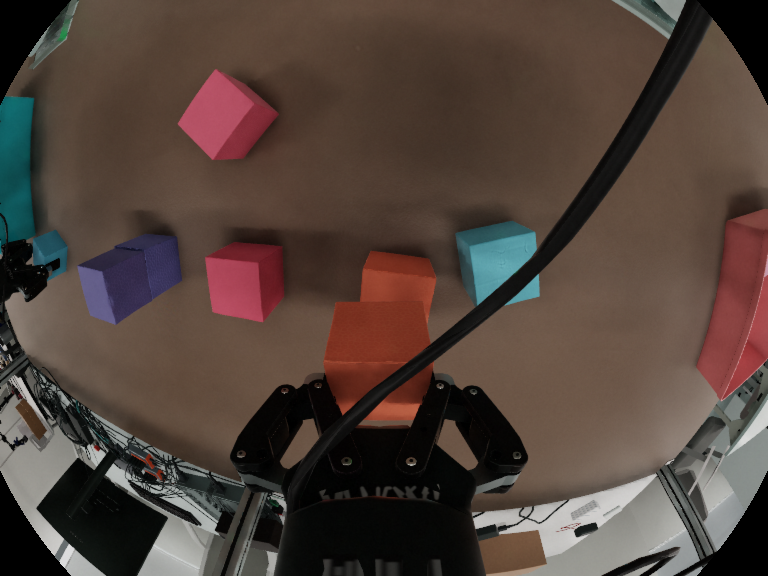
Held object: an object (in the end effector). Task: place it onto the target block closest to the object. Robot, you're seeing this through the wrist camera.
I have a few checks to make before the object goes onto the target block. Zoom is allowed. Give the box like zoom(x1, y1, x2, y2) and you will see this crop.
zoom(260, 220, 460, 420)
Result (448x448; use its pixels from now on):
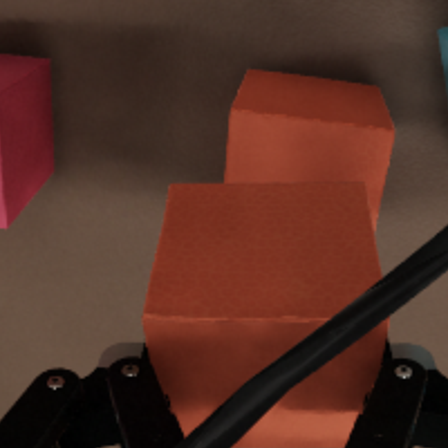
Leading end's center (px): (268, 253)
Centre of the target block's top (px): (302, 198)
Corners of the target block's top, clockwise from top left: (230, 109), (396, 130), (366, 277), (217, 259)
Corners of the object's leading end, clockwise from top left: (167, 180), (367, 179), (353, 312), (184, 313)
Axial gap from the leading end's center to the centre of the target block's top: 33 mm
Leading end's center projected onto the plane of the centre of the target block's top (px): (273, 208)
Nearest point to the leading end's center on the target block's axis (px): (301, 243)
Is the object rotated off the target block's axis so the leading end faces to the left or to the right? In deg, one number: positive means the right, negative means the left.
-4
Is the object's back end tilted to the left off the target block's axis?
No
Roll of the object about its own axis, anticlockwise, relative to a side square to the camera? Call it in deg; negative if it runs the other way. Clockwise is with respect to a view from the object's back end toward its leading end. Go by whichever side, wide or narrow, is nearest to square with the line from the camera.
0
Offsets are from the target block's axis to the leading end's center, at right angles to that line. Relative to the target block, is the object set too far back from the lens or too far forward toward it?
Too far back from the lens, 5 mm.
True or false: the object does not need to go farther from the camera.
True
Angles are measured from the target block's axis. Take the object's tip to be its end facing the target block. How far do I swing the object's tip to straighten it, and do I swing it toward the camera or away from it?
10°, away from the camera
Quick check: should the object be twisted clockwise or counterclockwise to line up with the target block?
clockwise
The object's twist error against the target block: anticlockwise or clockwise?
The twist error is anticlockwise.
